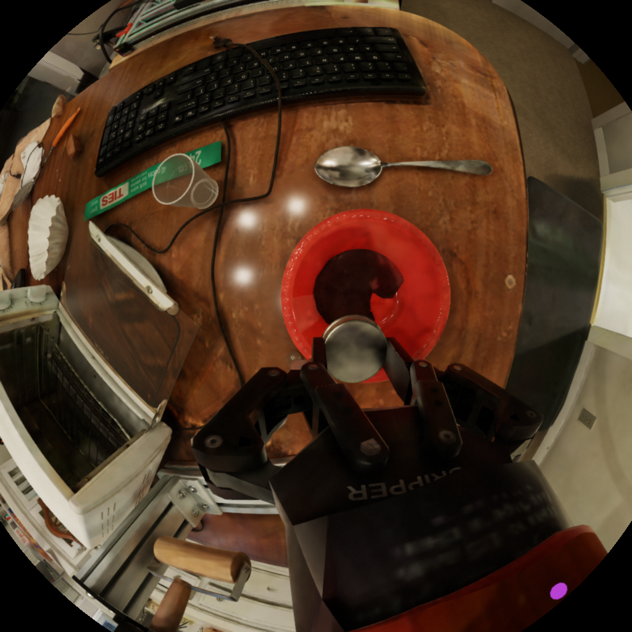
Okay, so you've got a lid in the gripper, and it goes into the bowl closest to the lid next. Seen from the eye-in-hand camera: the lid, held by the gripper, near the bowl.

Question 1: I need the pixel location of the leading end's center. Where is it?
[352, 347]
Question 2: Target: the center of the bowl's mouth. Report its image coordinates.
[369, 299]
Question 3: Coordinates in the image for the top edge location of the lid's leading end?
[353, 314]
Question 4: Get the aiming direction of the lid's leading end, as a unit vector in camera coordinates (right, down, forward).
[-0.03, -0.21, 0.98]
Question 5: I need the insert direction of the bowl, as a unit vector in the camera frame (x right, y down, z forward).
[0.12, -0.18, 0.98]
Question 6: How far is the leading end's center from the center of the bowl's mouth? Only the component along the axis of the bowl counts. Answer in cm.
Unclear from nearly end-on: about 3.60 to 5.80 cm. A side view would settle it.
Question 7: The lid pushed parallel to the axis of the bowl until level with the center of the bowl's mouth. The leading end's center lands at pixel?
[351, 333]
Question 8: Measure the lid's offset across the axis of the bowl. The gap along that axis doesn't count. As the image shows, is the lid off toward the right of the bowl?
No
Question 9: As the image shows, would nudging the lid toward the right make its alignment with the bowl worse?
No
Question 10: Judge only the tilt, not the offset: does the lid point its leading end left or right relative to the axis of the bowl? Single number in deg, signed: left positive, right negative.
+9
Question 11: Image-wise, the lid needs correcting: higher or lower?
Higher
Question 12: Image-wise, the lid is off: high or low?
Low
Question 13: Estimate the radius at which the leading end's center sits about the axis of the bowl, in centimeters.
3.13
